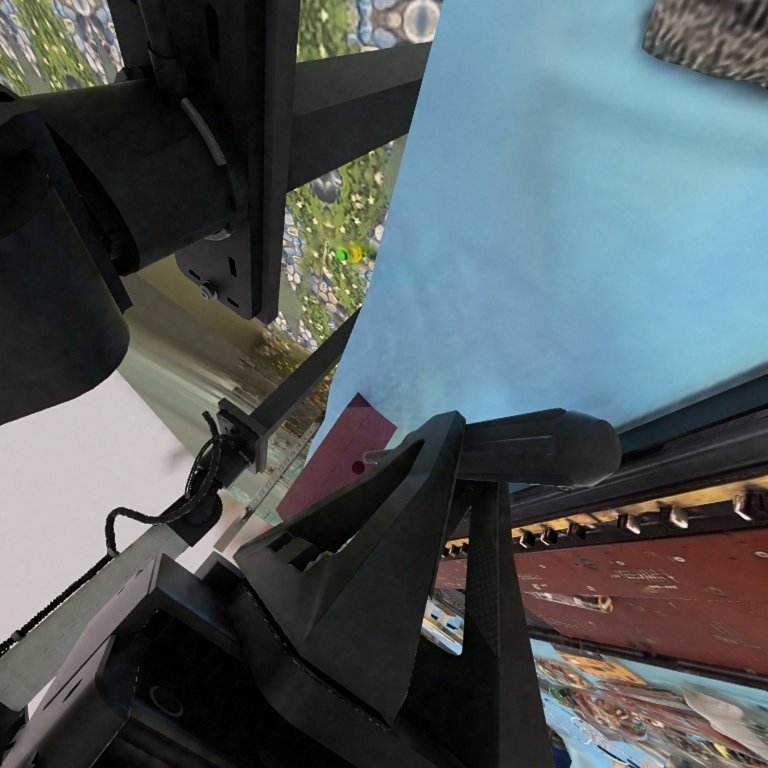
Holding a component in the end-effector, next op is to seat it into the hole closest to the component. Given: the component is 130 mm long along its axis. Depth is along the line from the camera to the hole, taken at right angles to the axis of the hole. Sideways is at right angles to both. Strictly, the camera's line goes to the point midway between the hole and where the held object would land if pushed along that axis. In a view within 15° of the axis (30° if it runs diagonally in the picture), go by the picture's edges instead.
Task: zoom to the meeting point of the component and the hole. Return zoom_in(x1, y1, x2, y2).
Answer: zoom_in(310, 390, 410, 490)
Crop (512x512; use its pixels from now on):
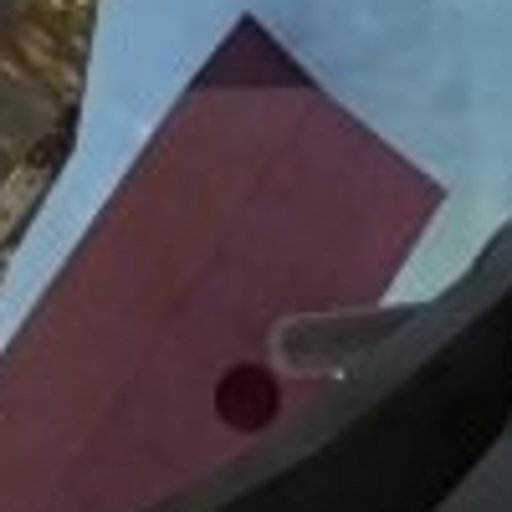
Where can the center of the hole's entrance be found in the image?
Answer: [248, 397]
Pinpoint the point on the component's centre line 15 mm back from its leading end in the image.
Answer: [351, 342]
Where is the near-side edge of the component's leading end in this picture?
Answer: [263, 336]
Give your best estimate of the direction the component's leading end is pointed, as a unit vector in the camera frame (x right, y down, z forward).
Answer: [-0.47, 0.21, 0.85]
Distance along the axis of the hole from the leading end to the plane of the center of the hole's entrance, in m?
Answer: 0.0198 m
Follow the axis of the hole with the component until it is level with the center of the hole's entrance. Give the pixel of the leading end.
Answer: [221, 324]
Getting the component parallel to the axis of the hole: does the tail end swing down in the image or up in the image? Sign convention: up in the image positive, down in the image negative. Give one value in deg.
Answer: -8.4
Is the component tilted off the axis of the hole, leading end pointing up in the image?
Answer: No
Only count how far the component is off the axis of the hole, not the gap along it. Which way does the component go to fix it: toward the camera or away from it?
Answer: Away from the camera, 6.6 mm.
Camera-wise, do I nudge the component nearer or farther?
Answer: farther
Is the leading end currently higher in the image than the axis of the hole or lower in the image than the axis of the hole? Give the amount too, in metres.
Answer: 0.0070 m higher
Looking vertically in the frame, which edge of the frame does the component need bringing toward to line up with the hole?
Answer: The bottom edge
